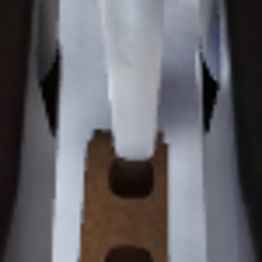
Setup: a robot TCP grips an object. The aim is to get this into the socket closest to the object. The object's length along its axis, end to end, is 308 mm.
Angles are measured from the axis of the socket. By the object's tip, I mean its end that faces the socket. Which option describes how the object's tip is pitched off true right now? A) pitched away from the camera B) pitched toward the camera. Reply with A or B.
A
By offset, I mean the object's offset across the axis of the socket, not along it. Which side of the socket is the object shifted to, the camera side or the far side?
The far side, 5.3 mm.
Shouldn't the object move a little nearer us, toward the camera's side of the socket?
Yes
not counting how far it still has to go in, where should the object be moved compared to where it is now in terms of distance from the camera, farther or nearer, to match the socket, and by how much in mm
nearer, 5.3 mm
